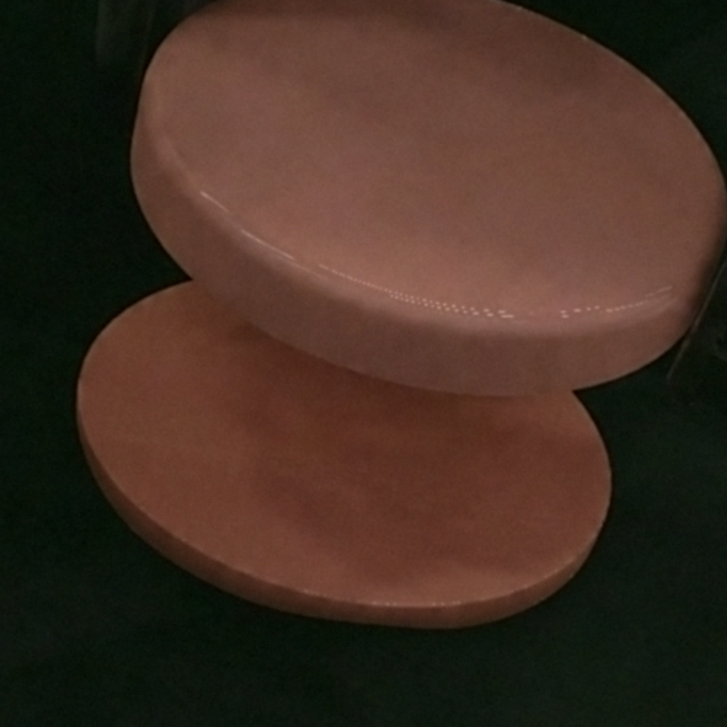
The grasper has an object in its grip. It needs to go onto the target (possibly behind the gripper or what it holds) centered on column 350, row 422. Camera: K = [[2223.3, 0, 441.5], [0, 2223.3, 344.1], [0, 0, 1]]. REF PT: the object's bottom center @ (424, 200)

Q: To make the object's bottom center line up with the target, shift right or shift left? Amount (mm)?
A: 1.6 mm left

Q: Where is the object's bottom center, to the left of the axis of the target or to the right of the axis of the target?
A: right

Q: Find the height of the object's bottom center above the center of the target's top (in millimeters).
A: 29.6

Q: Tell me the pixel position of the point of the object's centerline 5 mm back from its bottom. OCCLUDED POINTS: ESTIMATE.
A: (436, 158)

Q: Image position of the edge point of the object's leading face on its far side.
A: (462, 54)

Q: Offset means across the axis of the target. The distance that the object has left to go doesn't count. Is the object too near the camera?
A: Yes

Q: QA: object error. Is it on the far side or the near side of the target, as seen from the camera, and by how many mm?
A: Near side, 2.9 mm

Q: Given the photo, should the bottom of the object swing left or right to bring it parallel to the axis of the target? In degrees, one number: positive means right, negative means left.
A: 0.8

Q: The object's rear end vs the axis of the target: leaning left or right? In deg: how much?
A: 0.8° right

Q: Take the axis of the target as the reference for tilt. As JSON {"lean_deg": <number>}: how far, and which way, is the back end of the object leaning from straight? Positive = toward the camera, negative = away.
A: {"lean_deg": 4.7}

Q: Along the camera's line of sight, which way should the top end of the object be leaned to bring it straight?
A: Away from the camera

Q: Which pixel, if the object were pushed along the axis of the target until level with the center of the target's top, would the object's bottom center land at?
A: (360, 441)

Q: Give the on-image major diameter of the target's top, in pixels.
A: 547

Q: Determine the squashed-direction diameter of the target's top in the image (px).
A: 319

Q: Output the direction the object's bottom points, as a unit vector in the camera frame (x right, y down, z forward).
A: [-0.23, 0.76, 0.61]
